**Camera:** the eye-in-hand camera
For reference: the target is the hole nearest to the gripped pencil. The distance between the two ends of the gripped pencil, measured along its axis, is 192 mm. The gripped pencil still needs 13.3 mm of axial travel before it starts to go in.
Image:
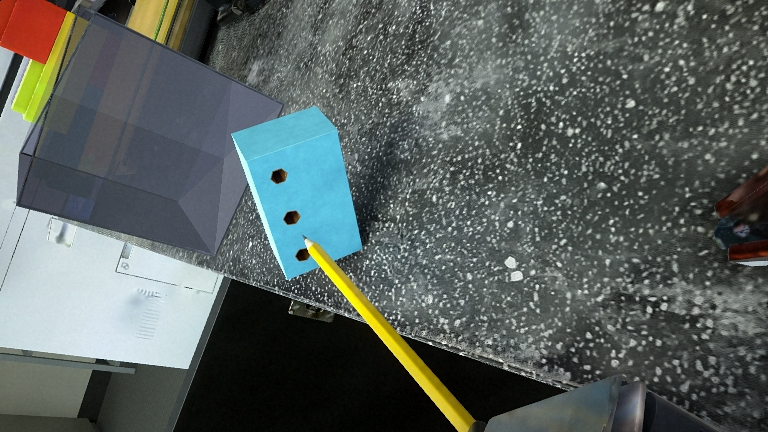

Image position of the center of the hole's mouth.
(291, 217)
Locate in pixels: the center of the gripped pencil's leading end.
(302, 235)
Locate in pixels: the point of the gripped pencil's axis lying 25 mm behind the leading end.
(323, 259)
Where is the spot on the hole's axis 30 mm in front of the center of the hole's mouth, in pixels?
(309, 248)
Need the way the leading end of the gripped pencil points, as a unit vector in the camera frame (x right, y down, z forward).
[-0.52, -0.44, 0.73]
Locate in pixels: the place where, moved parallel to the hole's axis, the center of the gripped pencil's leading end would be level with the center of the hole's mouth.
(294, 222)
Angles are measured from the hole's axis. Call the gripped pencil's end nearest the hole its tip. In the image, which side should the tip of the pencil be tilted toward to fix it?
Right
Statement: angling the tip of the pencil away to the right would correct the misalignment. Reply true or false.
true
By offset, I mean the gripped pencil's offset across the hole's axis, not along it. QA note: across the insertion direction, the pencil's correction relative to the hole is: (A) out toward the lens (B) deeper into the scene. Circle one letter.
A
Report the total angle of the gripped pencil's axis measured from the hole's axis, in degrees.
7
